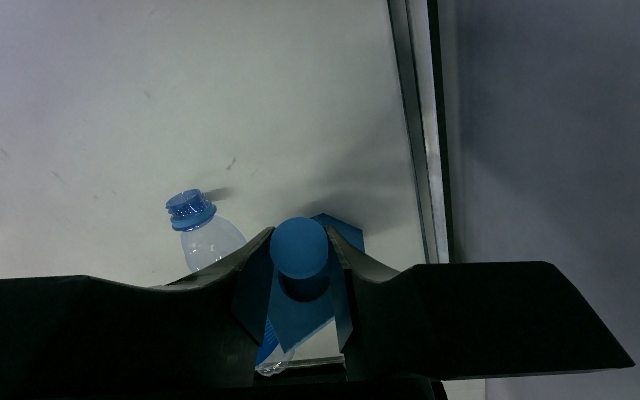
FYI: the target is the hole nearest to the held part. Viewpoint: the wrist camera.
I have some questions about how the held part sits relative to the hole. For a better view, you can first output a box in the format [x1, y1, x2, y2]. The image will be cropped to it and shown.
[240, 170, 400, 330]
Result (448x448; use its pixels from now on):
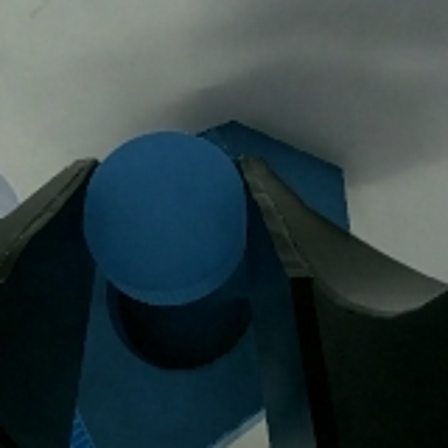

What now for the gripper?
Swing the held part's rear end 11 degrees left and 3 degrees down in the image, pivoting on its leading end. Shift the held part 3.6 mm left and 8.5 mm down in the image. Then guide it straight in.

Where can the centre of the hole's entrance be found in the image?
(181,284)

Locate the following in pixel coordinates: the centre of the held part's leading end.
(170,224)

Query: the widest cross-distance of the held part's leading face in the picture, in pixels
160

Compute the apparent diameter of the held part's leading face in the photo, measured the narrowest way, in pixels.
151

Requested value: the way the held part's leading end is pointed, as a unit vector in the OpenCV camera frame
[0.03, 0.49, 0.87]

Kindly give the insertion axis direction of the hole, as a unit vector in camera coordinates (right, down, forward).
[0.21, 0.43, 0.88]

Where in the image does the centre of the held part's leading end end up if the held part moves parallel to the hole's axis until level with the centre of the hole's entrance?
(196,246)
